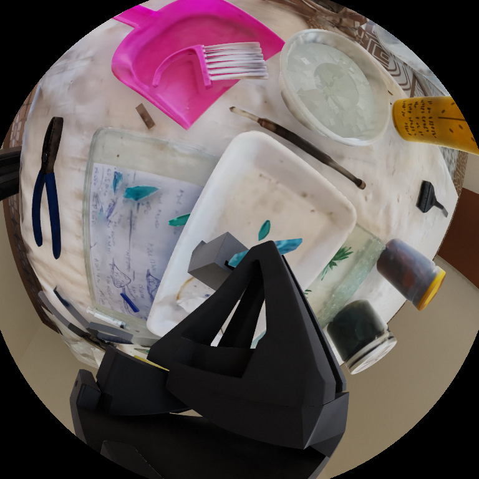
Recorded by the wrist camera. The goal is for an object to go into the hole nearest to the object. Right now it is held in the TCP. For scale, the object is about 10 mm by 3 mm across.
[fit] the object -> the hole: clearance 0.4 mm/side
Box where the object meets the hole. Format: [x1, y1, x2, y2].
[180, 210, 280, 310]
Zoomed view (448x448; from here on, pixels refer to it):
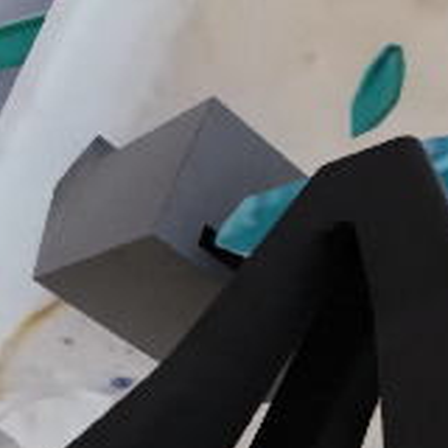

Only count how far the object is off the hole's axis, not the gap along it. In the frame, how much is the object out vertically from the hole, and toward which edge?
2.3 mm, toward the top edge

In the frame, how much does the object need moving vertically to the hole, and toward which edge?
2.3 mm, toward the bottom edge

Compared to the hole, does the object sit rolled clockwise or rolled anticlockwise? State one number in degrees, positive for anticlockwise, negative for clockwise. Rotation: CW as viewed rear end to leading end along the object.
-1

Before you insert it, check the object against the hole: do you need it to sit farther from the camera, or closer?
Farther

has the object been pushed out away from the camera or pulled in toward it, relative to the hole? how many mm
pulled in toward the camera, 2.1 mm

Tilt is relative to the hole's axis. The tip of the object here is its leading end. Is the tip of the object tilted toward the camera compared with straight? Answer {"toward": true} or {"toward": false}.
{"toward": true}

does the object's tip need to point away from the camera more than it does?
yes
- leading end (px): (220, 240)
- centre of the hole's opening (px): (227, 253)
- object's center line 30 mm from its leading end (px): (396, 186)
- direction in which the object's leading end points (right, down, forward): [-0.78, 0.30, 0.55]
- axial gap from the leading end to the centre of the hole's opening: 1.8 mm
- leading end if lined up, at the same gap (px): (235, 251)
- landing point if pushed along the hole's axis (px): (212, 242)
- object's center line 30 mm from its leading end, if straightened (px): (372, 187)
